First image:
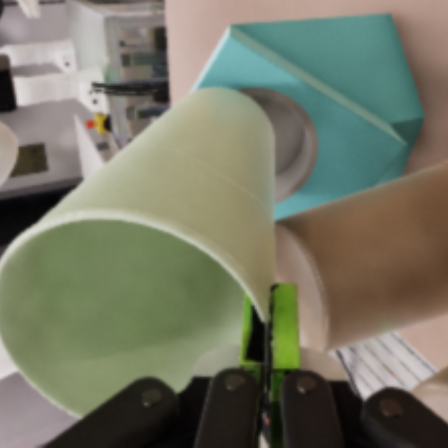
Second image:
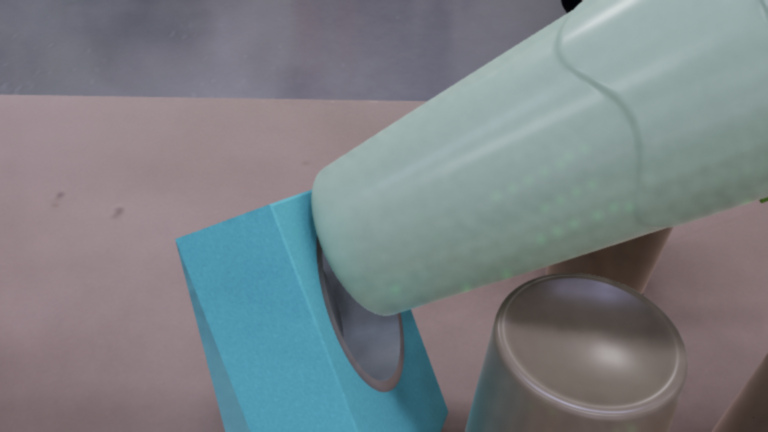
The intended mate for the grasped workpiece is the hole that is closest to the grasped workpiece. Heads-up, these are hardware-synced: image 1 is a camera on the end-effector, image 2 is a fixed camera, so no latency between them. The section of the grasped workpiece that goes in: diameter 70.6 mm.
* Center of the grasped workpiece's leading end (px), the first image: [219, 139]
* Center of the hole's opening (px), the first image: [253, 150]
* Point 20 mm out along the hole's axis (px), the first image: [254, 164]
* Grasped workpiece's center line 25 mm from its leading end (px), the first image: [211, 156]
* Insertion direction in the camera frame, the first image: [0.00, -0.39, 0.92]
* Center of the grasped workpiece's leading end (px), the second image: [359, 240]
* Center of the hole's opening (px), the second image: [364, 295]
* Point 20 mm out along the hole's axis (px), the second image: [407, 282]
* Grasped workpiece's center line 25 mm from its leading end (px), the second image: [410, 216]
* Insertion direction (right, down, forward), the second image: [-0.90, 0.31, 0.30]
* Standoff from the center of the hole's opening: 7.0 mm
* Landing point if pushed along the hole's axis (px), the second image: [344, 245]
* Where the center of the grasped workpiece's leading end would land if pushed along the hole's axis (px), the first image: [219, 135]
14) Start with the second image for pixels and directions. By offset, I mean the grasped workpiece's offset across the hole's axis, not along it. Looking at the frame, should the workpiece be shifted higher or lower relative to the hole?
Lower
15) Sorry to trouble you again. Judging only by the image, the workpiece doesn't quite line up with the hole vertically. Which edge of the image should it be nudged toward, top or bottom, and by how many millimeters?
Bottom, 22.5 mm
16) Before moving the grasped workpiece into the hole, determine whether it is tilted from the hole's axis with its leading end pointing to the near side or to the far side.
Far side
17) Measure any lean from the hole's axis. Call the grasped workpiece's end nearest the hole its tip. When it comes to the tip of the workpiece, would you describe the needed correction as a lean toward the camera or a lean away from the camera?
Toward
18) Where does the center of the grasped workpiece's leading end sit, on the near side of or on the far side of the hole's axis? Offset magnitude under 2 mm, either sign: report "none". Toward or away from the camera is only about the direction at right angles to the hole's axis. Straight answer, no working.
Near side
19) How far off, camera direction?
5.3 mm too close to the camera.
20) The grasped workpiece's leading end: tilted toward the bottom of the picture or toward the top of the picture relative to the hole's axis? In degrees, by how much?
5 degrees down
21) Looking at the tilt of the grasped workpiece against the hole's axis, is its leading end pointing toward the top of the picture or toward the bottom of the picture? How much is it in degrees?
5 degrees down
